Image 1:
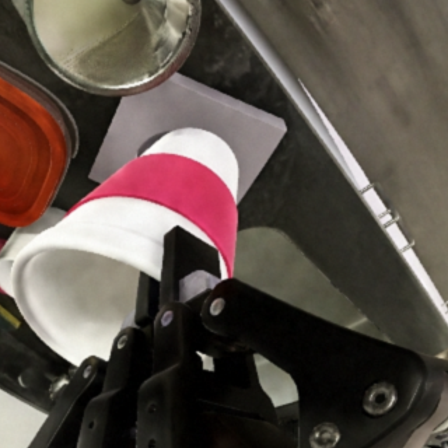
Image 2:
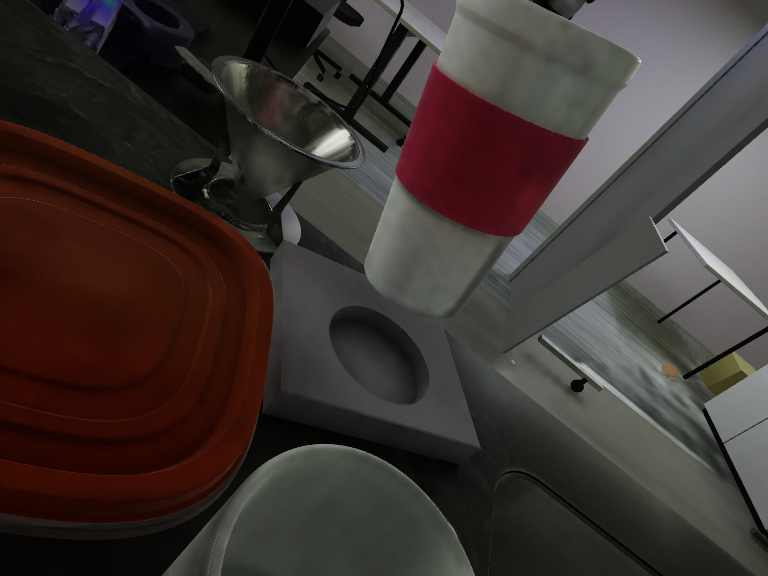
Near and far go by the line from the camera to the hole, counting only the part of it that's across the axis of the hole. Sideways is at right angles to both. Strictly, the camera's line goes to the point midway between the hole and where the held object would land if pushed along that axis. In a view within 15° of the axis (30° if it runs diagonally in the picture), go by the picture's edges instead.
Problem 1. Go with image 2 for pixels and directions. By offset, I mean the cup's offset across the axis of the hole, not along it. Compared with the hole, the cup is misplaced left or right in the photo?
Left
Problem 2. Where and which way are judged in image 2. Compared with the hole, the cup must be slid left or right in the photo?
Right
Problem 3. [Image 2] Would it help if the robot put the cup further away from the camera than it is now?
No
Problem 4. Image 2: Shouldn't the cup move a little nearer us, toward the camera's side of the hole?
Yes
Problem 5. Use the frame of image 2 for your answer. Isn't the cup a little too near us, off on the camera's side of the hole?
No
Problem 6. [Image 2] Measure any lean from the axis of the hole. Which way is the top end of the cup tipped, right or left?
It's tipped left.
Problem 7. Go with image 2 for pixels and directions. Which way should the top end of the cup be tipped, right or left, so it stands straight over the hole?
It should be tipped right.
